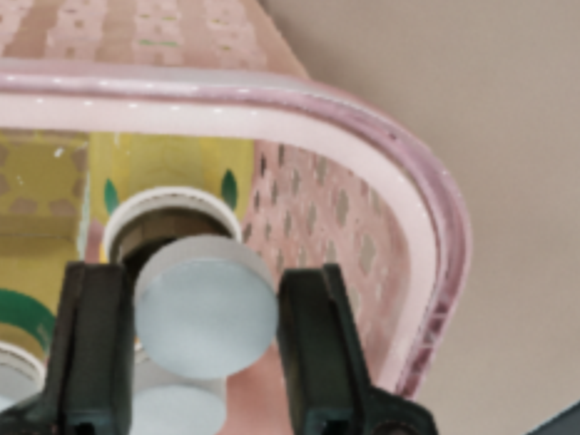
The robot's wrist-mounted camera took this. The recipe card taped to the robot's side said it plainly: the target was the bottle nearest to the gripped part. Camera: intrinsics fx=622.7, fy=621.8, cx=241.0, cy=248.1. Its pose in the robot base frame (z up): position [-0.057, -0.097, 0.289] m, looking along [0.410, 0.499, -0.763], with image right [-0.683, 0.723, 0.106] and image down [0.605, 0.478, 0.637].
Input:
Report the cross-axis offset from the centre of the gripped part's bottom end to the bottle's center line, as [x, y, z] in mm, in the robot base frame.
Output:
[5.6, -5.9, 0.0]
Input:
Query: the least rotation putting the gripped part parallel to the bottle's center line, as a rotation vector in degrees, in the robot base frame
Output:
[-9, 9, 0]
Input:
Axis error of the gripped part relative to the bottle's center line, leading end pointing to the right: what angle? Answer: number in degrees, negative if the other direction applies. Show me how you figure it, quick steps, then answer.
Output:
Leading end at x=205, y=297
10 mm back along its center line: x=207, y=317
If it were straight, that would be at x=207, y=323
The difference has a component of 0.1 px to the left
At about 3.79 px/mm, that's 0.1 / 3.79 = 0.0 mm
Its rear end leans asin(0.0 / 10) = 0° that way
So: 0
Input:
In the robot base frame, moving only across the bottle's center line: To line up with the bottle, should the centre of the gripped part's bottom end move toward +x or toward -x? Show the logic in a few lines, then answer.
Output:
Move to the right ≈ -8.1 mm, along [-0.68, 0.73, 0.00]
Move further from the camera ≈ 0.0 mm, along [0.73, 0.68, 0.00]
x: -8.1 × -0.68 + 0.0 × 0.73 = 5.5 mm
So: +x
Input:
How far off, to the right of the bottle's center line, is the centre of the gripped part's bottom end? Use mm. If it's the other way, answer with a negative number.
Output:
8.1
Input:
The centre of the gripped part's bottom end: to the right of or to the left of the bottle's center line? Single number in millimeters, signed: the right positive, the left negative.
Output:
8.1
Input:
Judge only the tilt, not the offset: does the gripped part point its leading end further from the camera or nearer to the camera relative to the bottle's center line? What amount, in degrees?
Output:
further, 13°
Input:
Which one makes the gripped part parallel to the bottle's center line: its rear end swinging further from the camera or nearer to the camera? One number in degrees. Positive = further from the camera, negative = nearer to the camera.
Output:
13
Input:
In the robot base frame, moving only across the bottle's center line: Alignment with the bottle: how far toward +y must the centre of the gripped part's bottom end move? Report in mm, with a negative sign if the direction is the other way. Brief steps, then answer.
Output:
Move to the right ≈ -8.1 mm, along [-0.68, 0.73, 0.00]
Move further from the camera ≈ 0.0 mm, along [0.73, 0.68, 0.00]
y: -8.1 × 0.73 + 0.0 × 0.68 = -5.9 mm
So: -5.9
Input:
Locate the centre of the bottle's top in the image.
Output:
x=175, y=278
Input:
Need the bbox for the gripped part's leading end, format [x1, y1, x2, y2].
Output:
[134, 234, 274, 354]
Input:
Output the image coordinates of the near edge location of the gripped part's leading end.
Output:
x=202, y=234
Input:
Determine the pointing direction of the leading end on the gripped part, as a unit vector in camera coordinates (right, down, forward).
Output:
[-0.10, -0.45, 0.89]
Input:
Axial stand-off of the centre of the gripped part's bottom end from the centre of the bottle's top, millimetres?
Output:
8.5 mm
